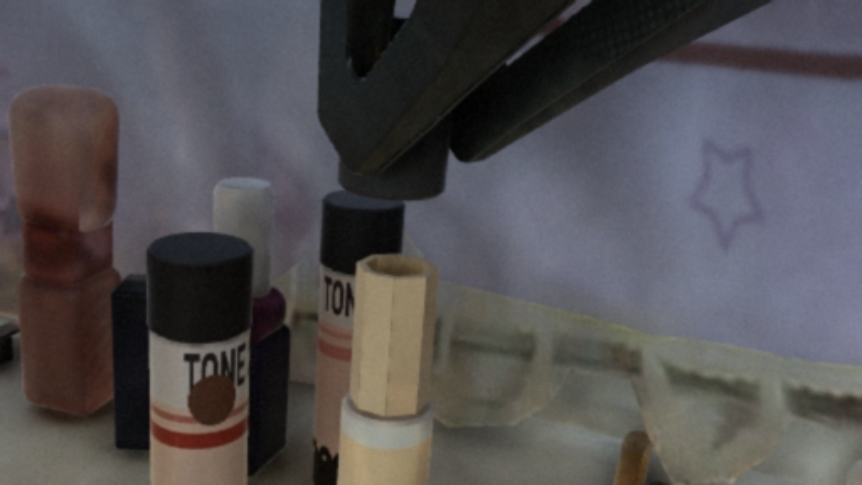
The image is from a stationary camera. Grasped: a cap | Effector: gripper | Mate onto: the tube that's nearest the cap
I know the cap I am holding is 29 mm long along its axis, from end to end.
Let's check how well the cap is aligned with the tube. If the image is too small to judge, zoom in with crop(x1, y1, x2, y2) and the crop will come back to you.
crop(170, 0, 630, 460)
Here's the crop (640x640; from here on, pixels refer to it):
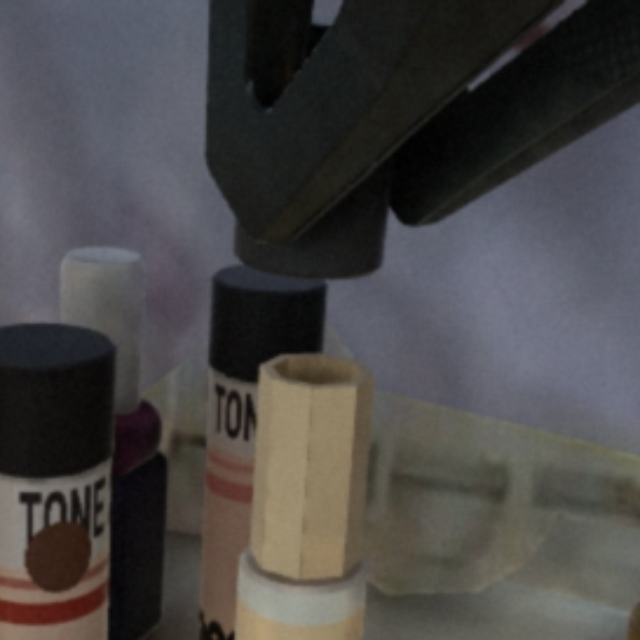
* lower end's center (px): (307, 261)
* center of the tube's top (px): (317, 369)
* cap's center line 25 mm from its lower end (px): (324, 55)
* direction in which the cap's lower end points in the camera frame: [-0.09, 0.95, 0.29]
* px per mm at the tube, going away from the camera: 2.5
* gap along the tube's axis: 13.0 mm
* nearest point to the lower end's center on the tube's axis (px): (324, 268)
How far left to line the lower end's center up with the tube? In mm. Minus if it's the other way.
-2.0
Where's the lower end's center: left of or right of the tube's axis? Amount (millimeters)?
left, 2.0 mm
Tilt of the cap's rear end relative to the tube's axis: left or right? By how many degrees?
right, 1 degree
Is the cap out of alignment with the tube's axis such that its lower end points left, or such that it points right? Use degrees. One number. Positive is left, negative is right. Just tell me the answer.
1
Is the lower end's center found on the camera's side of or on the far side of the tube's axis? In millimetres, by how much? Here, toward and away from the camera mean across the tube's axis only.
far side, 3.0 mm
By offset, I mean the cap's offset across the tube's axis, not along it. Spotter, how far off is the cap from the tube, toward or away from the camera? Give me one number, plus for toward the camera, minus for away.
-3.0 mm
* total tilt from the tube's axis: 1 degree
